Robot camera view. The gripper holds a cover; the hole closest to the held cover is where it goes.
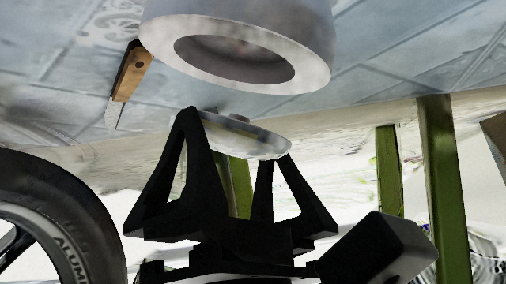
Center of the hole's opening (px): [234, 62]
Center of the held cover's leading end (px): [239, 116]
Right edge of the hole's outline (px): [294, 76]
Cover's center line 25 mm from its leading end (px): [228, 152]
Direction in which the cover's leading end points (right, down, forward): [0.29, -0.95, 0.08]
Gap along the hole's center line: 30.0 mm
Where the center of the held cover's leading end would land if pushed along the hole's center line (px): [249, 73]
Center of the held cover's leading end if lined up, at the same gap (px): [223, 107]
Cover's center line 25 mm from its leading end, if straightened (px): [231, 152]

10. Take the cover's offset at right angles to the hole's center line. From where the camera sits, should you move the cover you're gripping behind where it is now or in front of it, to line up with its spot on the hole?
In front

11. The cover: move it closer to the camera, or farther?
Closer

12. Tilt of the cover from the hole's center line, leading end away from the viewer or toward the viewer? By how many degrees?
Toward, 5°

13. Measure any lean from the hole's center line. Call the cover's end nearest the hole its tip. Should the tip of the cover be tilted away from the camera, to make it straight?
Yes

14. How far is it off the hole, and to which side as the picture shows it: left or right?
11.4 mm to the right

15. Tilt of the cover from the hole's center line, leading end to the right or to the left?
Right

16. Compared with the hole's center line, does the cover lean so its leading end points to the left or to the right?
Right
